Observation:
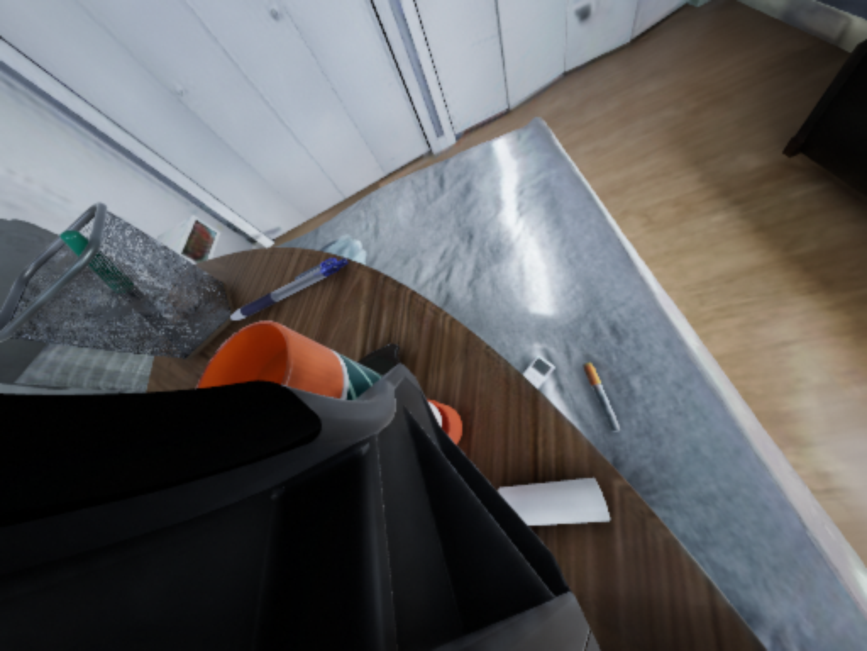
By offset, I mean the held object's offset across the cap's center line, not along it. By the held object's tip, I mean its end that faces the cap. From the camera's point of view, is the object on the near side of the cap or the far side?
The far side.
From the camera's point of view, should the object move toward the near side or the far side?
Toward the near side.
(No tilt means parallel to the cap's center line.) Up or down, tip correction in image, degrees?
Up 2.8°
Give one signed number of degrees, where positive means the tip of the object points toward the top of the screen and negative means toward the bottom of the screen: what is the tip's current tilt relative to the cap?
-2.8
